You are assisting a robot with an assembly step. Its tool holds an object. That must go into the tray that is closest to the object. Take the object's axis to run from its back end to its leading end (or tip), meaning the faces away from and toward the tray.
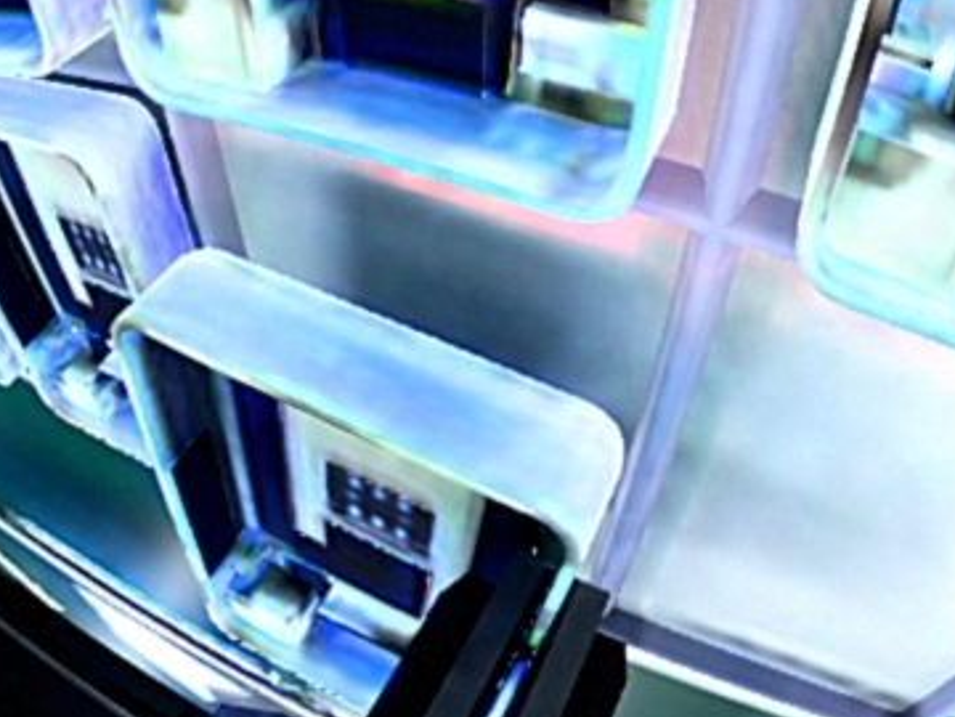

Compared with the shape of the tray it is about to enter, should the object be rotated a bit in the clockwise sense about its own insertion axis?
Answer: No

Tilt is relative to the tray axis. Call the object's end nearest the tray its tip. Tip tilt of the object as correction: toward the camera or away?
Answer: As correction, the tip should be tilted 3.6° toward the camera.

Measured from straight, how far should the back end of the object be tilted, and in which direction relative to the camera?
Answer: 3.6°, away from the camera

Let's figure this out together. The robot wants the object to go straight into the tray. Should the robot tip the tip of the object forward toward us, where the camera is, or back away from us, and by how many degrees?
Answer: Forward toward us, 3.6 degrees.

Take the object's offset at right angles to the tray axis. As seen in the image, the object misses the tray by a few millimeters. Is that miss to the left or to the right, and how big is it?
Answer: To the right, 4.8 mm

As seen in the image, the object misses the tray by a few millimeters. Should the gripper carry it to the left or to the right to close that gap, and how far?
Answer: To the left, 4.8 mm

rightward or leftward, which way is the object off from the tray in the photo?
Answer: rightward

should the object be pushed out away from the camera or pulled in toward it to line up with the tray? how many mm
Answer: pulled in toward the camera, 5.5 mm
